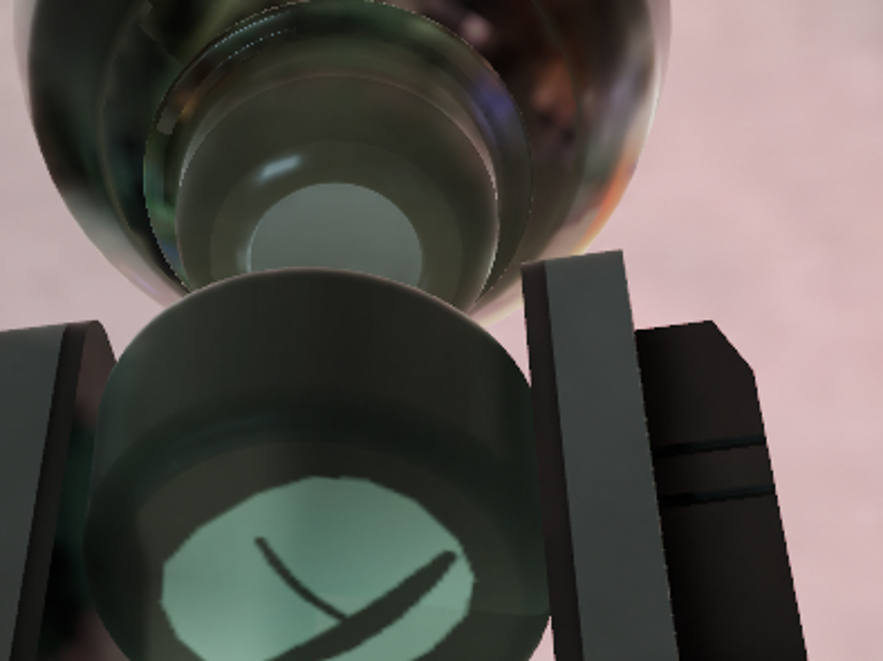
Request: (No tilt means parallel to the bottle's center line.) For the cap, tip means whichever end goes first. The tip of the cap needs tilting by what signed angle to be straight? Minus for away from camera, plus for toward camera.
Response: -9.7°
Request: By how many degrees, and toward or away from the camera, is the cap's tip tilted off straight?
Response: 9.7 degrees, toward the camera.
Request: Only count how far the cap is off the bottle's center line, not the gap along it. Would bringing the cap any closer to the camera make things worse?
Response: Yes
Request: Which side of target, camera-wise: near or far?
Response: Near.
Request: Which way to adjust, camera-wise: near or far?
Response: Far.
